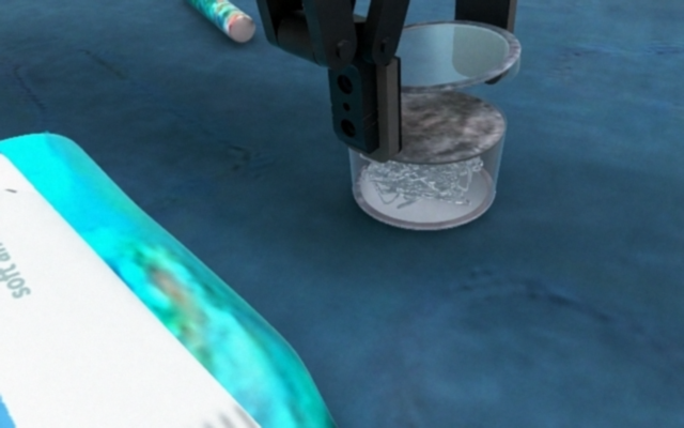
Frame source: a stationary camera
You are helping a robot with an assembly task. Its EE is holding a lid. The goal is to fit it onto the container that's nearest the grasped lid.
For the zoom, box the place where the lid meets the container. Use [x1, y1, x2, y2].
[310, 0, 640, 330]
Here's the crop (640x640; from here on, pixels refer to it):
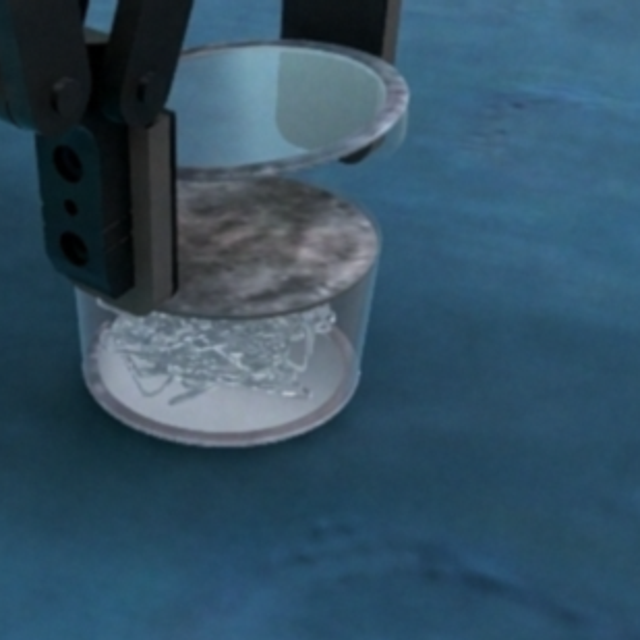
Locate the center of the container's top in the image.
(223, 236)
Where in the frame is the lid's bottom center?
(236, 132)
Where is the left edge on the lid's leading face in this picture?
(73, 145)
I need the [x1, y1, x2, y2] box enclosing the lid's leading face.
[72, 68, 406, 209]
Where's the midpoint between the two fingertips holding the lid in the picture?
(230, 204)
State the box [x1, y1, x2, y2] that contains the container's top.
[70, 170, 382, 317]
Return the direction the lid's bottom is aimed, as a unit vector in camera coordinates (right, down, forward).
[0.14, 0.80, 0.58]
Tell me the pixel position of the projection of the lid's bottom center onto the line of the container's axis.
(227, 140)
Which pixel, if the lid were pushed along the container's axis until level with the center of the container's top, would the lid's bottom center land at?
(232, 227)
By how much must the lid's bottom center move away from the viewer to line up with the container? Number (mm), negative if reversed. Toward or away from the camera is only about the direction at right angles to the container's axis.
-3.6
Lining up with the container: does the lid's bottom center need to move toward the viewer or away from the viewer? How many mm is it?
3.6 mm toward
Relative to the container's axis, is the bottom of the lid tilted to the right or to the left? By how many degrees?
5° right
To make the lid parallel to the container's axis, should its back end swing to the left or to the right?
Right
